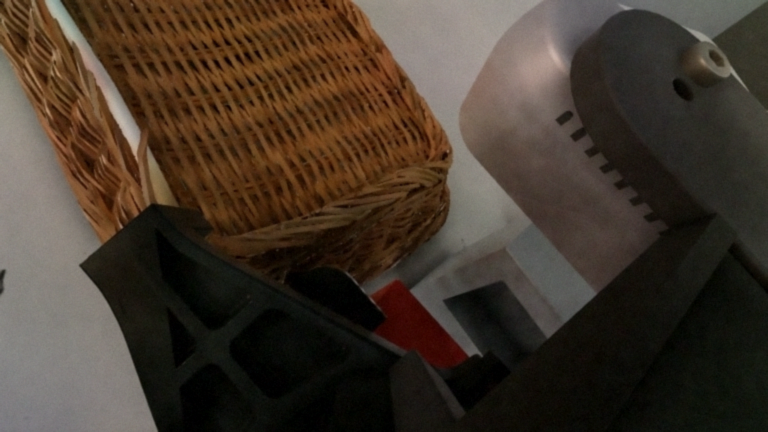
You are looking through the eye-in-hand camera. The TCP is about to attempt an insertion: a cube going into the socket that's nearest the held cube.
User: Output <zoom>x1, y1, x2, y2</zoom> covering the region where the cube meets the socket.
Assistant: <zoom>200, 20, 610, 430</zoom>
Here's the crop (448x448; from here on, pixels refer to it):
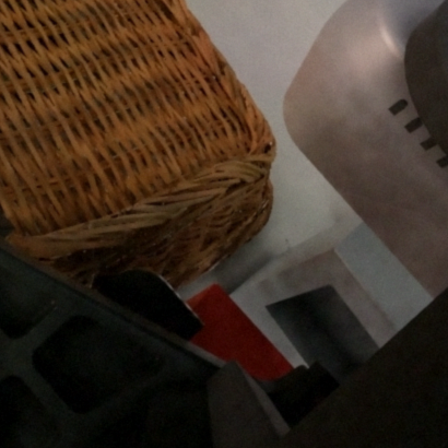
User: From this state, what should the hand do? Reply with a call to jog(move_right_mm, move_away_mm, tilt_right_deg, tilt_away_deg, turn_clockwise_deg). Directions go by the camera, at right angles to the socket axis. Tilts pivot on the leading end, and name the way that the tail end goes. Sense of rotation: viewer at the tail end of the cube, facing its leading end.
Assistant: jog(32.7, -14.0, -12, 10, -1)
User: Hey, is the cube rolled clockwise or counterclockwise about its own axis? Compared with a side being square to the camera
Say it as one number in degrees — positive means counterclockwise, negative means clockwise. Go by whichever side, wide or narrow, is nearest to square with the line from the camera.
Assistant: -18.4
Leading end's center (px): (224, 339)
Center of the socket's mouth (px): (329, 344)
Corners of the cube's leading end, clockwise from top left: (164, 314), (216, 280), (298, 370), (230, 387)
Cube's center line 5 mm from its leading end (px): (218, 347)
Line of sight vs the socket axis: 57.2 degrees
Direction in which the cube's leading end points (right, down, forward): [0.54, -0.47, 0.70]
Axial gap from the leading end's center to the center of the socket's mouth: 28.9 mm
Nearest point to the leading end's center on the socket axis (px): (289, 391)
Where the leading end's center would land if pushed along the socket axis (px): (264, 302)
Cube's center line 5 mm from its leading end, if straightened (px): (216, 346)
